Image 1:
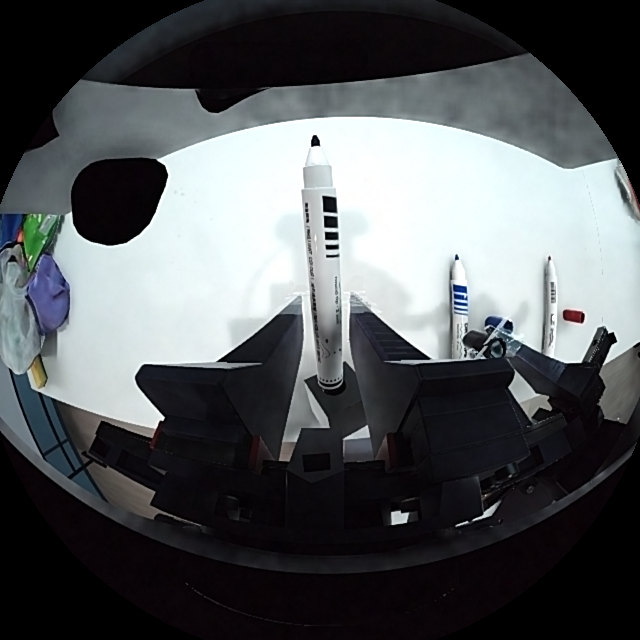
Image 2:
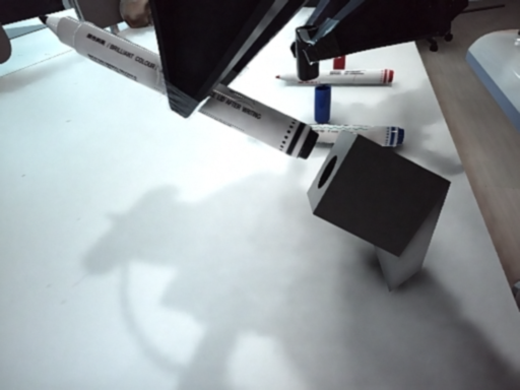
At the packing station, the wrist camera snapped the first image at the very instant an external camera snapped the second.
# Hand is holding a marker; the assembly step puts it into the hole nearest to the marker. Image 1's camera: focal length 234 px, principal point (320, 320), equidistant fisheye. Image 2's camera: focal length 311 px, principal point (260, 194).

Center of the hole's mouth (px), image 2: (327, 172)
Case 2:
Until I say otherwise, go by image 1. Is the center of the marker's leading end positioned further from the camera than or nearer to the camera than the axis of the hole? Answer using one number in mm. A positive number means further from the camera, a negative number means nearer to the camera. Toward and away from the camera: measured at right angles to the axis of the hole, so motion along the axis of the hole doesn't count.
-8.7
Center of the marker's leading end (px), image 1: (330, 385)
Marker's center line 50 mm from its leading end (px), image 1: (326, 317)
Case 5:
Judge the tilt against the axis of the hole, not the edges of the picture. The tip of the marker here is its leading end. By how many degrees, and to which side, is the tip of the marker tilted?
4° to the left
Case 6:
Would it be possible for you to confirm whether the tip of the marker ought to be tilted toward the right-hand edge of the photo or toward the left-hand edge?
It ought to be tilted toward the right-hand edge.
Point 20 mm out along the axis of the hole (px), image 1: (331, 366)
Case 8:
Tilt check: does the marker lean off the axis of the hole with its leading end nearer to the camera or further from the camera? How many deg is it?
Nearer, 4°
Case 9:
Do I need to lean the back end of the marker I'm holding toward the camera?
Yes.
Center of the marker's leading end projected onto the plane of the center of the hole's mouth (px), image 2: (337, 159)
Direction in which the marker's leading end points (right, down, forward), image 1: [0.06, 0.85, 0.52]
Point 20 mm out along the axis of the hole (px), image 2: (288, 152)
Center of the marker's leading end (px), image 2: (313, 147)
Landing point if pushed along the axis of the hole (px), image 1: (332, 396)
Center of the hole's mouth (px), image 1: (334, 385)
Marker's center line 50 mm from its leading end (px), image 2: (209, 97)
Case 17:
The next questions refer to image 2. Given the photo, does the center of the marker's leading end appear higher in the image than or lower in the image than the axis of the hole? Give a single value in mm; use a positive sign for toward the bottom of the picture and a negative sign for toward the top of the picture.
-6.7
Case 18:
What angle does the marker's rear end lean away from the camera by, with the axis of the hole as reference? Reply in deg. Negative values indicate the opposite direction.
5
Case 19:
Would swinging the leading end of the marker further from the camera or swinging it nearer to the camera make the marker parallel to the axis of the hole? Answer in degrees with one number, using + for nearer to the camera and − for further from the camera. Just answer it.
-5
